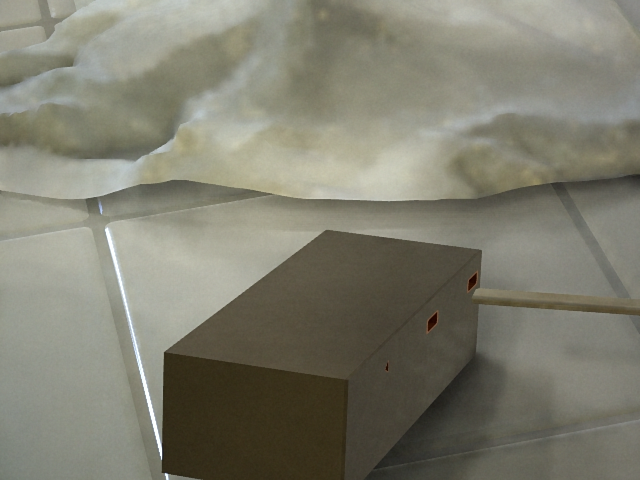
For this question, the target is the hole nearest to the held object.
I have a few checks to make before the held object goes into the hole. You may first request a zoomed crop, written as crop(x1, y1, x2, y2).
crop(360, 130, 640, 410)
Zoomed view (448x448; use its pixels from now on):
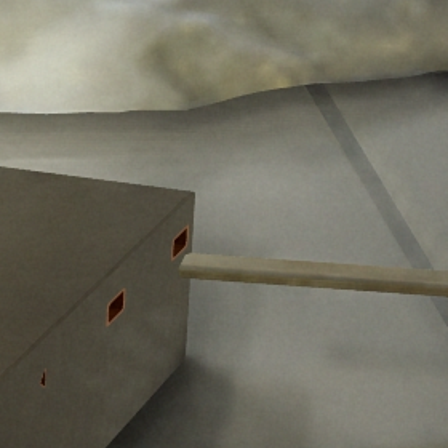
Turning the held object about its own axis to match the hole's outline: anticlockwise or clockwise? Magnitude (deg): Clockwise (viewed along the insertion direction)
8° clockwise
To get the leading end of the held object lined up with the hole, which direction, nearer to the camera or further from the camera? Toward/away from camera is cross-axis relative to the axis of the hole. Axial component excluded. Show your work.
Leading end at (182, 265), hole at (115, 307)
Gap along the axis ≈ 9.6 mm
Pushed straight in, it lands at (108, 255)
Its miss has a component of 14.9 px nearer to the camera
Scale that way ≈ 2.05 px/mm
Offset = 14.9 / 2.05 = 7.3 mm
Final answer: Further
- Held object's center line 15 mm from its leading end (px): (302, 273)
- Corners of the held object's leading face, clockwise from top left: (186, 251), (187, 261), (177, 278), (177, 269)
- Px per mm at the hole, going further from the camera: 2.0
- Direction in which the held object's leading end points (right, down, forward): [-0.96, -0.06, 0.28]
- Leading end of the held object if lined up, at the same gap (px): (189, 317)
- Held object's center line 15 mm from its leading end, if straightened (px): (300, 281)
